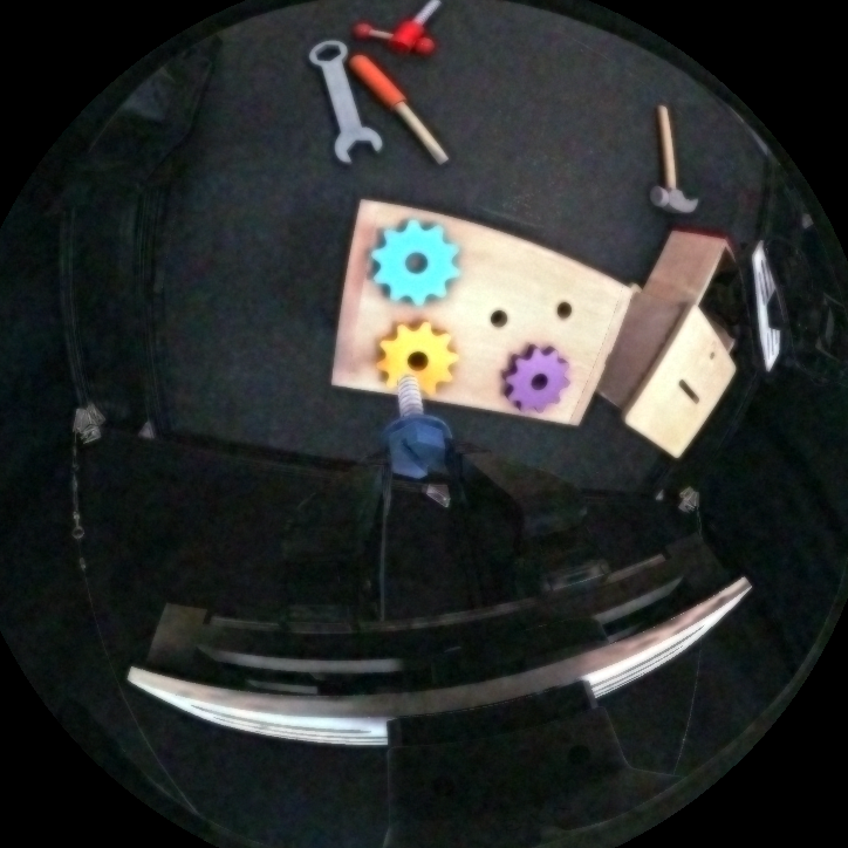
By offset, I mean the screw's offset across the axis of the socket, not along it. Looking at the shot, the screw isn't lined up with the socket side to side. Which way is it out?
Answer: Left

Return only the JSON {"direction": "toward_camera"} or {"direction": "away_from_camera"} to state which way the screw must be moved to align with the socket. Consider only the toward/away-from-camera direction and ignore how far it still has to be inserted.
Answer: {"direction": "toward_camera"}

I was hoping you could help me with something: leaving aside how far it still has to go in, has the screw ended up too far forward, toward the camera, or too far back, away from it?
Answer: back

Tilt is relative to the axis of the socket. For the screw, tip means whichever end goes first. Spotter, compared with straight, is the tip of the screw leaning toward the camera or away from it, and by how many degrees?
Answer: Toward the camera, 14°

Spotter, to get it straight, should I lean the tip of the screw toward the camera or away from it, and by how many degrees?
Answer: Away from the camera, 14°

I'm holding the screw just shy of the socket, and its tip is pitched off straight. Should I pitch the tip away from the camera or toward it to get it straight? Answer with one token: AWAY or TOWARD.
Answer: AWAY
